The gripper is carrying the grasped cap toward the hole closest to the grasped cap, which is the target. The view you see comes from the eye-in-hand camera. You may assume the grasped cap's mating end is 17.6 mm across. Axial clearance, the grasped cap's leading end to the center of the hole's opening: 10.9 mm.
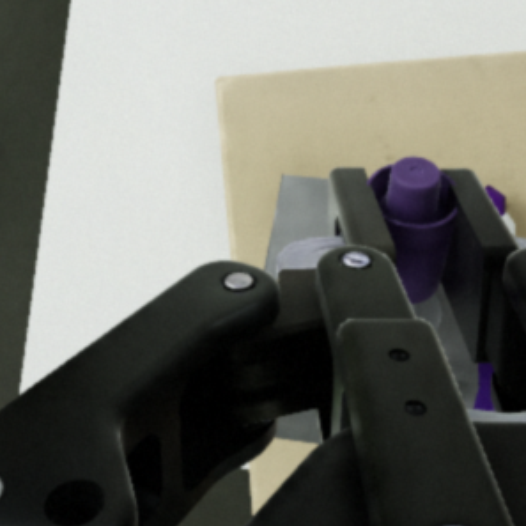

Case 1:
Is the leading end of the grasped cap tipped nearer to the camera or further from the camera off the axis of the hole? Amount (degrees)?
2.8° nearer
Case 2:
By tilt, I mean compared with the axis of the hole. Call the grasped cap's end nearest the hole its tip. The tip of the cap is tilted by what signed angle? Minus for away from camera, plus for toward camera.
+2.8°
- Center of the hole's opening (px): [395, 307]
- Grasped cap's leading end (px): [401, 274]
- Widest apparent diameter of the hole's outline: 92 px
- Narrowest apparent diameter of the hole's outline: 73 px
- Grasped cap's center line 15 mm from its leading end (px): [409, 223]
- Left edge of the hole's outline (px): [350, 299]
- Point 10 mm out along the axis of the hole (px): [399, 278]
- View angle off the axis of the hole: 36.8°
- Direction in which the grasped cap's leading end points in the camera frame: [0.01, 0.80, 0.60]
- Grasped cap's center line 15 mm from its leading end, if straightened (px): [408, 226]
